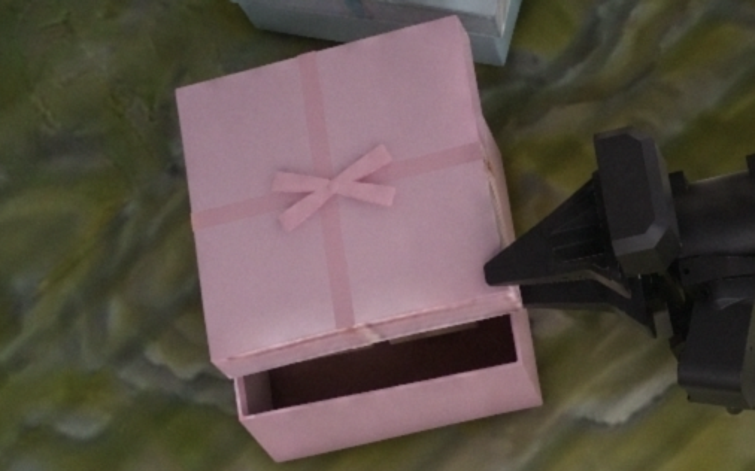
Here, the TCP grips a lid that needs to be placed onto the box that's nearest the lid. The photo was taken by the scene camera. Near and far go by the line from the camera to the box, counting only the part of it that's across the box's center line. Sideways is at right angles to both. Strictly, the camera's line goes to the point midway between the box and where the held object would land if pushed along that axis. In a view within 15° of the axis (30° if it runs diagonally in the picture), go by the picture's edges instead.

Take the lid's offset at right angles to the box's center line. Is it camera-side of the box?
No.

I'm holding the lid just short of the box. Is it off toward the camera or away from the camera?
It's off away from the camera.

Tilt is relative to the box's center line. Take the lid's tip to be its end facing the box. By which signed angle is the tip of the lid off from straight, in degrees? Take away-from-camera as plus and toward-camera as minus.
-2°

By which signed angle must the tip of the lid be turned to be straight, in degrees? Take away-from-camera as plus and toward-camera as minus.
+2°

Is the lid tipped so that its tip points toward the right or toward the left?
Its tip points toward the right.

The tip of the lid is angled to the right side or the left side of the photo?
It is angled to the right side.

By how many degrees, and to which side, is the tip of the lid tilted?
3° to the right
